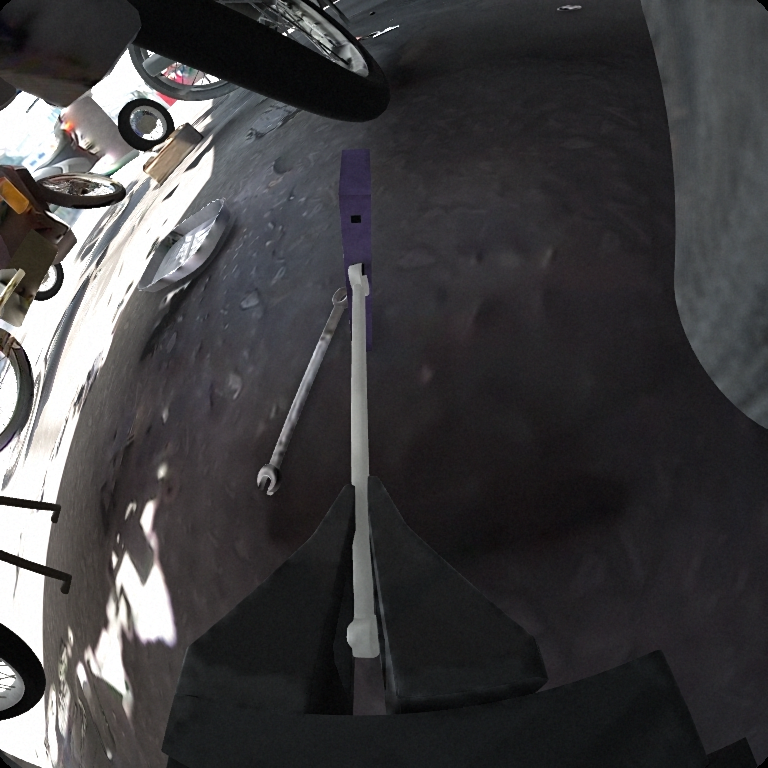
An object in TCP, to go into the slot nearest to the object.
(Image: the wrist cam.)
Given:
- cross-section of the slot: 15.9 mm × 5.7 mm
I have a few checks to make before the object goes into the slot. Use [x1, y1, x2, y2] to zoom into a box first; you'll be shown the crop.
[300, 210, 470, 380]
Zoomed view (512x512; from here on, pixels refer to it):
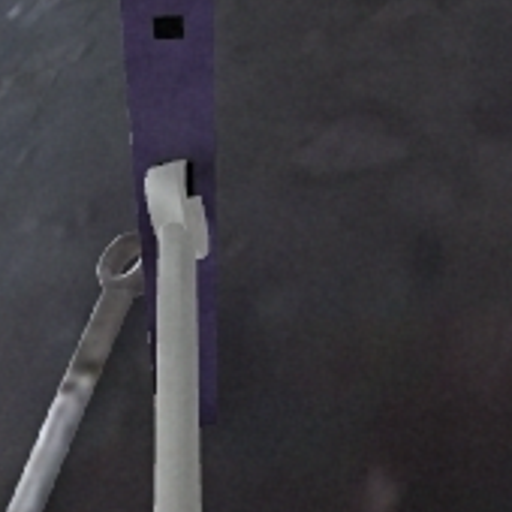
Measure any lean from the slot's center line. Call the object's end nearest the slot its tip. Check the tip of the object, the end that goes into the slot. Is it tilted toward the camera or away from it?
Away from it
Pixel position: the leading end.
(178, 181)
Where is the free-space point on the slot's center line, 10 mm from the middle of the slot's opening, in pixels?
(176, 243)
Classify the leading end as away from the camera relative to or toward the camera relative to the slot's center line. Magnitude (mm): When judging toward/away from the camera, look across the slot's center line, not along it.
toward, 4.5 mm
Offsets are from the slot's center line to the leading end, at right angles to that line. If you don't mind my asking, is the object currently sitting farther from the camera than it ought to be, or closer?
closer
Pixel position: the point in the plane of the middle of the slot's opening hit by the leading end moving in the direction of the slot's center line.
(178, 177)
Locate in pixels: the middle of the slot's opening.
(175, 196)
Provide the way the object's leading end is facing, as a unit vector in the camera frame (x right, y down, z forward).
[-0.04, -0.83, 0.56]
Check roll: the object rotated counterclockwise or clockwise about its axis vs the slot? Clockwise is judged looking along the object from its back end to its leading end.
counterclockwise
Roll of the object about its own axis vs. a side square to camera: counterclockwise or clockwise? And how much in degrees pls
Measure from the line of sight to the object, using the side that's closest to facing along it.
counterclockwise, 19.7 degrees
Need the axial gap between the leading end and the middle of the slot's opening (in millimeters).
1.0 mm
